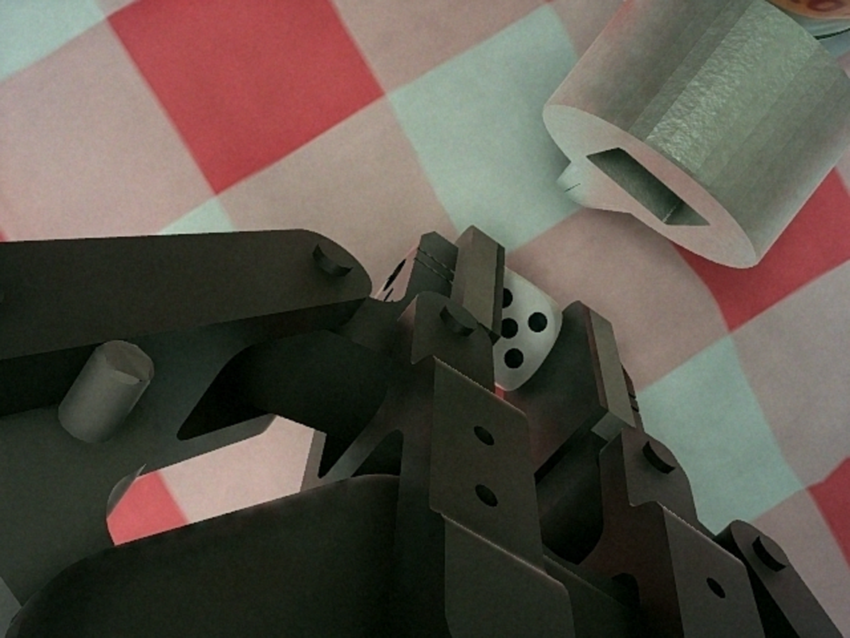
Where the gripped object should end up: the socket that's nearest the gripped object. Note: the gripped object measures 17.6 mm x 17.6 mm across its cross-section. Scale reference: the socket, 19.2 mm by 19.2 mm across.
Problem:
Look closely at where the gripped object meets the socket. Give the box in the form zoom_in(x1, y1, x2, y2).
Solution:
zoom_in(430, 50, 760, 380)
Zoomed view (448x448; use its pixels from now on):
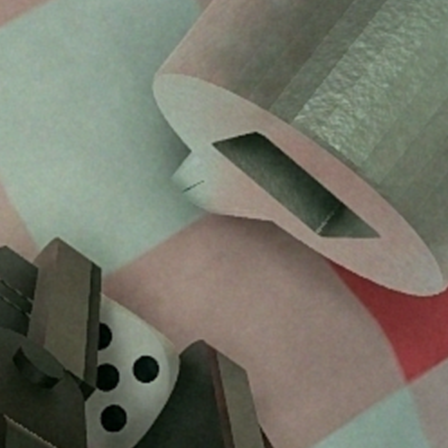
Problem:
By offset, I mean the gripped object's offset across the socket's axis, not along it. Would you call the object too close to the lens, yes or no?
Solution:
No
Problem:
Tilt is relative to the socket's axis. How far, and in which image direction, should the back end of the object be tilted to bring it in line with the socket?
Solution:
5° to the left
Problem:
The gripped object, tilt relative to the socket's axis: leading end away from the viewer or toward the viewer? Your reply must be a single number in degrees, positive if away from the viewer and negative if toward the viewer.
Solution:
3
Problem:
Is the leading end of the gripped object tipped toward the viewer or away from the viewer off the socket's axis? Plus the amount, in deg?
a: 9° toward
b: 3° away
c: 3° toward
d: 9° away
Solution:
b
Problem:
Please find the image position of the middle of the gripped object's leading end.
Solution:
(124, 317)
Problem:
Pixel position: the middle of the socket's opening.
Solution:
(292, 188)
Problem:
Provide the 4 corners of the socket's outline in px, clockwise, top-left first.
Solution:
(209, 143), (258, 130), (384, 237), (320, 237)
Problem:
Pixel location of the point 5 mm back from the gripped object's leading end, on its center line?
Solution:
(104, 349)
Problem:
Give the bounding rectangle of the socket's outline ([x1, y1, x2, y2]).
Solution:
[209, 130, 384, 237]
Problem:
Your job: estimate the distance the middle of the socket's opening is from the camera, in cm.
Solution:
15.8 cm
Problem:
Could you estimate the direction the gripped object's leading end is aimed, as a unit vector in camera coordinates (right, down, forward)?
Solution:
[0.55, -0.83, 0.06]
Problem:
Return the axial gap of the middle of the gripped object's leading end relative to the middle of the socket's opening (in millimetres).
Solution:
23.6
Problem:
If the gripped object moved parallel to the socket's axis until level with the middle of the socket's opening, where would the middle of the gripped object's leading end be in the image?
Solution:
(235, 176)
